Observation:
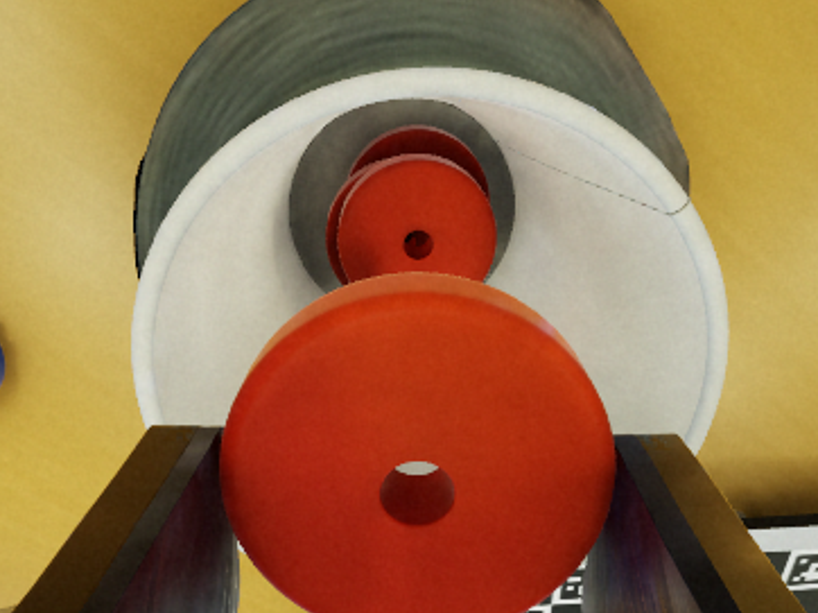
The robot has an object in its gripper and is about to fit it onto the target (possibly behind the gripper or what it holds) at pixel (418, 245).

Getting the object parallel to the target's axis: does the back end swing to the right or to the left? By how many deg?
right, 2°
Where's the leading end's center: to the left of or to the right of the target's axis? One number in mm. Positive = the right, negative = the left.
-5.2
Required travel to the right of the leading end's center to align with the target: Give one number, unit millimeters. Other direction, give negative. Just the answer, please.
+5.2
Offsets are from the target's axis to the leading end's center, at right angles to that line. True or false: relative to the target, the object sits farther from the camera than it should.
False
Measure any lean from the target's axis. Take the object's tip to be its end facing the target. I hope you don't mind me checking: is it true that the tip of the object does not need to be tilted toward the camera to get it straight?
No
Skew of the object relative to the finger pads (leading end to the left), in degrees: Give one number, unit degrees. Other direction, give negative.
0
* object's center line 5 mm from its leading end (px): x=416, y=468
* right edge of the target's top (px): x=496, y=230
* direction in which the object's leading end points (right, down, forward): [0.00, -0.45, 0.89]
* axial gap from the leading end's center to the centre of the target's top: 103.8 mm
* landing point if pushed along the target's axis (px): x=386, y=196
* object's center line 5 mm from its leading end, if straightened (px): x=419, y=472
